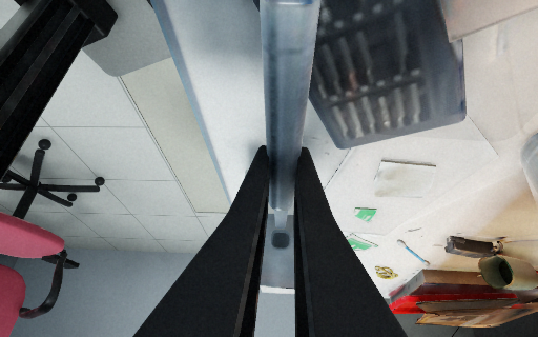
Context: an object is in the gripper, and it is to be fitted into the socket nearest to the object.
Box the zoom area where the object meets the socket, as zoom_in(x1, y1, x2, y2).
zoom_in(230, 170, 340, 280)
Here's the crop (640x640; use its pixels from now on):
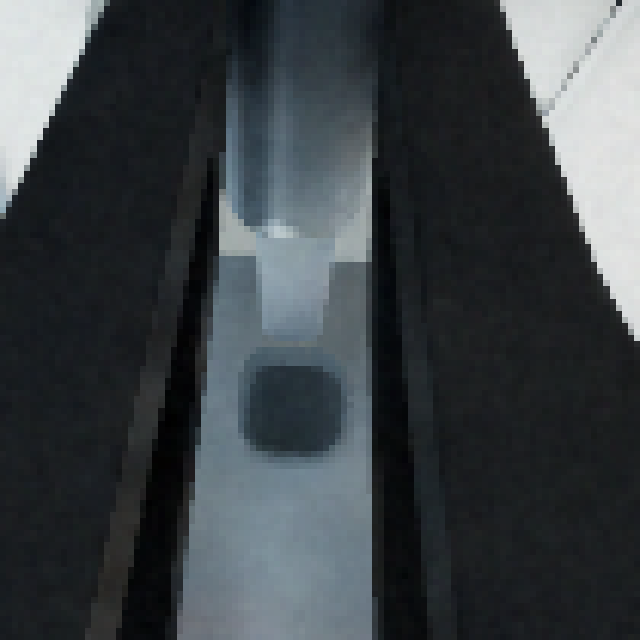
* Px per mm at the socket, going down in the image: 10.8
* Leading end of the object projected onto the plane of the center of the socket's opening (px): (294, 335)
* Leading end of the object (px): (292, 314)
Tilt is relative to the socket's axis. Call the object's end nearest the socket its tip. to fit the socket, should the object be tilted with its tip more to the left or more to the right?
right
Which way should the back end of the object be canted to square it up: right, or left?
It should be canted left.
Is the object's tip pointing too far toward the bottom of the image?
Yes
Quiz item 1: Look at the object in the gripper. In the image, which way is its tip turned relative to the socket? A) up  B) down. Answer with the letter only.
B
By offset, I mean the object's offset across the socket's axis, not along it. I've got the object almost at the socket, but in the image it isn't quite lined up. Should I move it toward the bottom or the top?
bottom
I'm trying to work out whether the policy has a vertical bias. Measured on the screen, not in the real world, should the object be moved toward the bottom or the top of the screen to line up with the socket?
Bottom
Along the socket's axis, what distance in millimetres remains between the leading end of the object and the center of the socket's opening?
Can't tell exactly from nearly end-on: roughly 0 to 17 mm. A side view would settle it.
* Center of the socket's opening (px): (291, 400)
